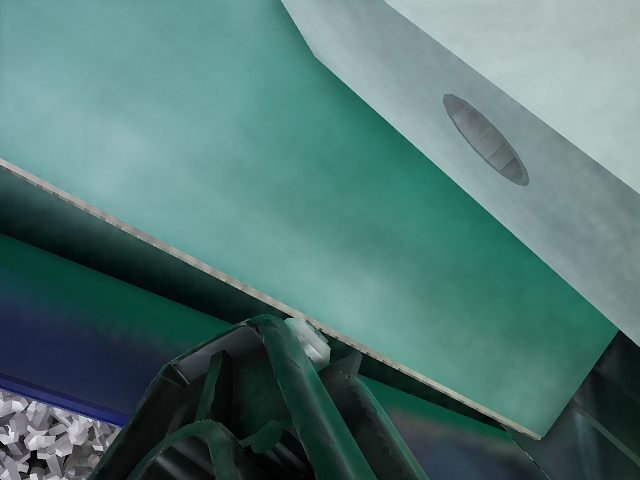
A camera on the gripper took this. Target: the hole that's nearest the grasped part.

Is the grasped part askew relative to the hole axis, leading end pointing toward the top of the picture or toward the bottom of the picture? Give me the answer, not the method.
Up
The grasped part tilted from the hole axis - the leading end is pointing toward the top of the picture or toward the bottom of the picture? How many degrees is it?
Up, 3 degrees
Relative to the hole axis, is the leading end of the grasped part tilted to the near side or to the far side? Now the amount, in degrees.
Far side, 4 degrees
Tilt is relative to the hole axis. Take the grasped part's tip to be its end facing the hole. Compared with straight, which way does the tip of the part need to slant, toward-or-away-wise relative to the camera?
Toward the camera
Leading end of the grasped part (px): (317, 330)
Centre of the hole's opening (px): (484, 140)
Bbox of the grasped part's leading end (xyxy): [296, 308, 338, 351]
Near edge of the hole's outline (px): (494, 130)
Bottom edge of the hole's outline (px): (521, 179)
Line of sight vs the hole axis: 76 degrees
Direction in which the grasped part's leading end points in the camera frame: [0.71, -0.70, 0.06]
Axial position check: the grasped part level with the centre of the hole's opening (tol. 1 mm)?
No
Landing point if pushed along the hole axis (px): (504, 162)
